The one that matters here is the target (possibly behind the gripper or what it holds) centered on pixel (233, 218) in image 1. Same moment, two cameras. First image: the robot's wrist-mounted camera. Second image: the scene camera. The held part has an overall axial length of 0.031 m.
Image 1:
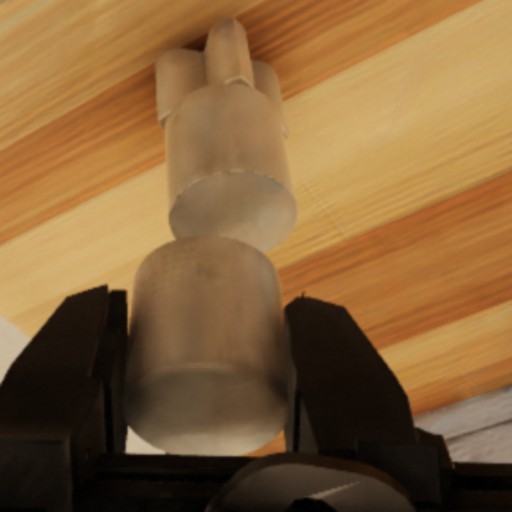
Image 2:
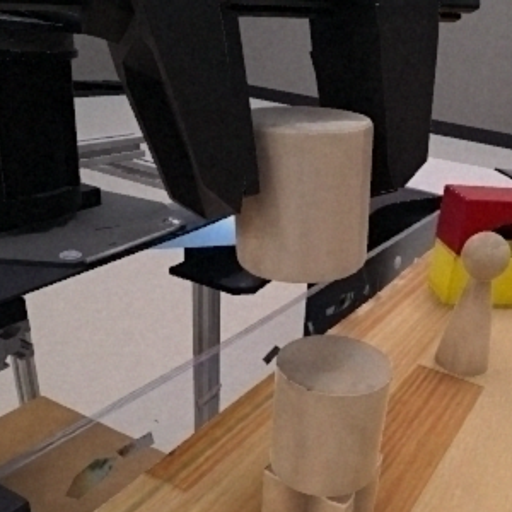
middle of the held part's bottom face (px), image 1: [207, 283]
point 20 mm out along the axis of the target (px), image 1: [241, 287]
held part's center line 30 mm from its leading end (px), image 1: [205, 413]
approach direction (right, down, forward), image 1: [-0.02, -0.70, 0.72]
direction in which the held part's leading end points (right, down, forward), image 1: [0.06, -0.68, 0.73]
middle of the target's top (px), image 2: [335, 362]
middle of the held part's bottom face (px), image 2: [302, 259]
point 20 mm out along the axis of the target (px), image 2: [343, 286]
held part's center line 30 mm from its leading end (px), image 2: [301, 119]
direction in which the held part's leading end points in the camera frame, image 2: [-0.04, 0.87, 0.49]
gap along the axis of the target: 24.7 mm
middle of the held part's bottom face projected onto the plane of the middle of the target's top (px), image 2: [294, 353]
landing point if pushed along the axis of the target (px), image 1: [199, 196]

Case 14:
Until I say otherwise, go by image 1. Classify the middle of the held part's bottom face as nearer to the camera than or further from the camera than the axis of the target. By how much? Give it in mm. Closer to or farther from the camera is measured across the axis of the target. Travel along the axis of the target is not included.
nearer, 7.7 mm

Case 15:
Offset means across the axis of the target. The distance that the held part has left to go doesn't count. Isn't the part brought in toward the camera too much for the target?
Yes

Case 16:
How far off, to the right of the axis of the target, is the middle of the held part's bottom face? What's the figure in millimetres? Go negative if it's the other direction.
-6.7

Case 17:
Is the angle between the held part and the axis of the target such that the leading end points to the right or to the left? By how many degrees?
right, 4°

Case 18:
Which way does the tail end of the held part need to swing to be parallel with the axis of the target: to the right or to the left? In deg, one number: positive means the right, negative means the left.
4

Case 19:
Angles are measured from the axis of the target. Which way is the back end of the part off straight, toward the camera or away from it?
Toward the camera, by 2°.

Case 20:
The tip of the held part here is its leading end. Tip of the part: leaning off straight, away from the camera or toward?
Away
